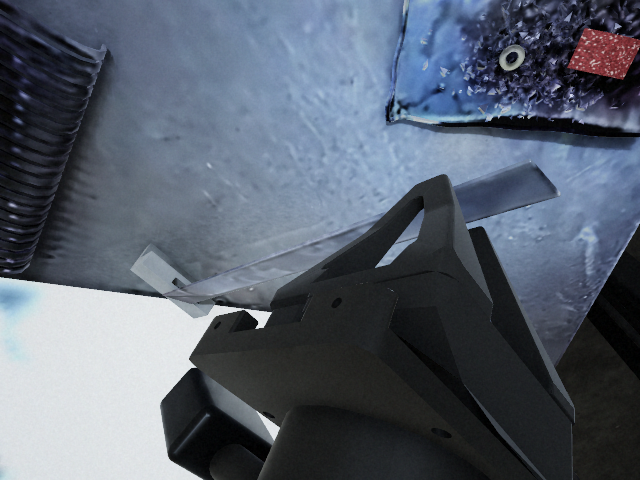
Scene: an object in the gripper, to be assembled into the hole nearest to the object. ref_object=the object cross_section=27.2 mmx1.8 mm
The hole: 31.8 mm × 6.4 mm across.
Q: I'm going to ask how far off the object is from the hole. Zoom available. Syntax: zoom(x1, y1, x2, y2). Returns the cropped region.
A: zoom(130, 240, 250, 360)
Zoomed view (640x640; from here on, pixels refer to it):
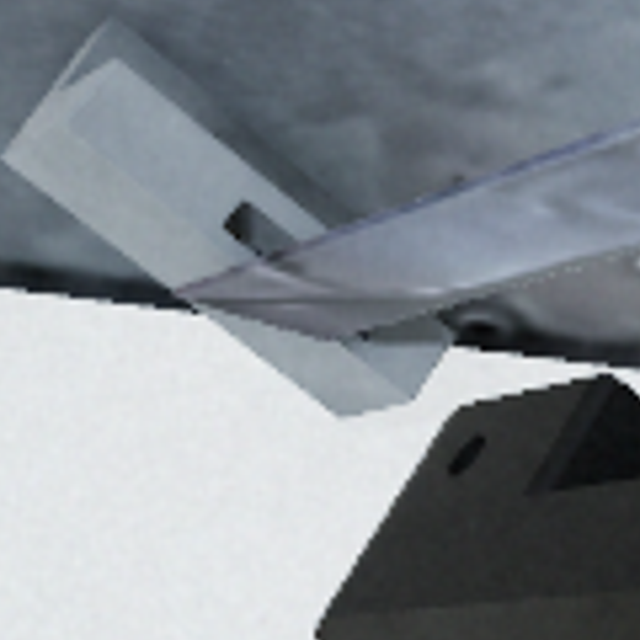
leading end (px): (252, 315)
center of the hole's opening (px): (306, 271)
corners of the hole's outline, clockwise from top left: (243, 196), (388, 313), (367, 343), (220, 226)
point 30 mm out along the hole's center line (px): (389, 241)
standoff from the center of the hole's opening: 2 mm
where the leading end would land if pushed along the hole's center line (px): (248, 317)
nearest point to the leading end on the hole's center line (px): (310, 269)
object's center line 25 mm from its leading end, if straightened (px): (319, 292)
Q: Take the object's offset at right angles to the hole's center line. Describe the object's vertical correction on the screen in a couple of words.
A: Move it up
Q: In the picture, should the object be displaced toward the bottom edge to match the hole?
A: No
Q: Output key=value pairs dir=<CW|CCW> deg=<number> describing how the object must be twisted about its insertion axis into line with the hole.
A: dir=CW deg=22
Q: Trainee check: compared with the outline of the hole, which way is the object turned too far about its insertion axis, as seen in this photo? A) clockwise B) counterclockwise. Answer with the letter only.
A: B
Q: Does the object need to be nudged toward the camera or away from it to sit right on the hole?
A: Away from it
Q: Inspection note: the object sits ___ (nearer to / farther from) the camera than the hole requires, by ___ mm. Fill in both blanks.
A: Nearer to, 12 mm
